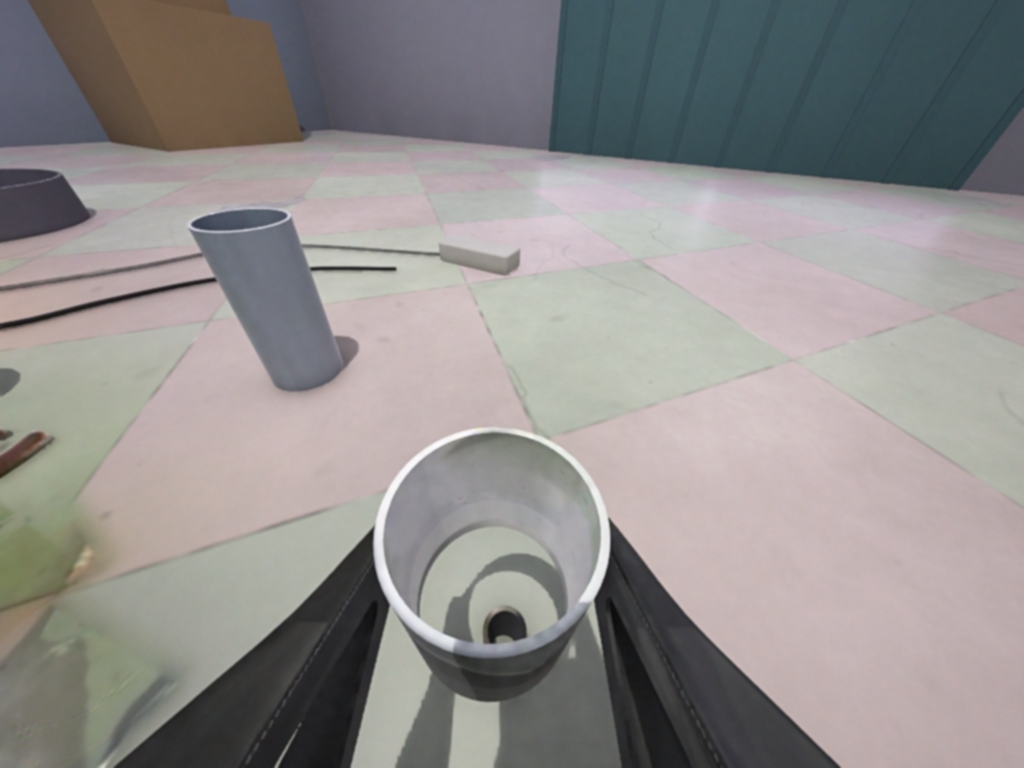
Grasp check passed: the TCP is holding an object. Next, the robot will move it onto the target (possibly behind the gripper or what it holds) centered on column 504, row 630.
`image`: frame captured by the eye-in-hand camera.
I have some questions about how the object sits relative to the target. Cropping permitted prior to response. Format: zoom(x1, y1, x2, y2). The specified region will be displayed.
zoom(290, 410, 610, 730)
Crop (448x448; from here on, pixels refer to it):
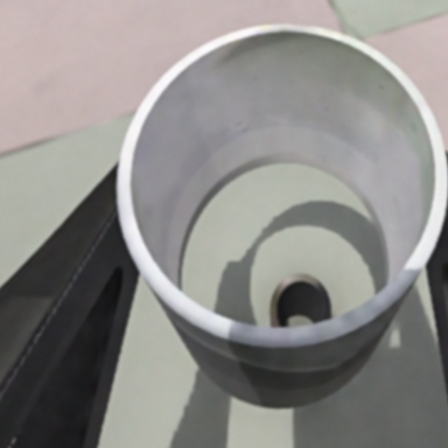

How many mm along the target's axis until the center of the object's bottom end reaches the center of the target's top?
Unclear when looking along the axis: probably 30 to 48 mm. A look from the side would help.

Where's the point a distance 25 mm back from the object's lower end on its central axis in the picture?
[285, 222]

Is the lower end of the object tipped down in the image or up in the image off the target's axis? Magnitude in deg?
up, 1 degree

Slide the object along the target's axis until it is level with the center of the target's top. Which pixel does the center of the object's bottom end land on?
[284, 302]

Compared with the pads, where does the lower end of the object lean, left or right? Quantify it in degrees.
0 degrees

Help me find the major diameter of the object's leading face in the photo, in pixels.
253 px

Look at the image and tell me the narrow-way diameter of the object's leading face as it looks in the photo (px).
219 px

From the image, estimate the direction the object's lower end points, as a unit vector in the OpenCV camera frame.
[-0.04, 0.75, 0.66]

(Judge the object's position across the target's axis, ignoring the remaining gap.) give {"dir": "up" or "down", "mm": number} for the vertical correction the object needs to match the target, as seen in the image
{"dir": "down", "mm": 1}

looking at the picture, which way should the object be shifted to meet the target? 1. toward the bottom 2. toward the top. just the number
1

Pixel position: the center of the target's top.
[300, 308]

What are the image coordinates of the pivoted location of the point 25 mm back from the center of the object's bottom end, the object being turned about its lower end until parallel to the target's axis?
[284, 218]

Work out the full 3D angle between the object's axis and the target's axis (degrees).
1 degree

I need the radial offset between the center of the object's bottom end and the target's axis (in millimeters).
5 mm
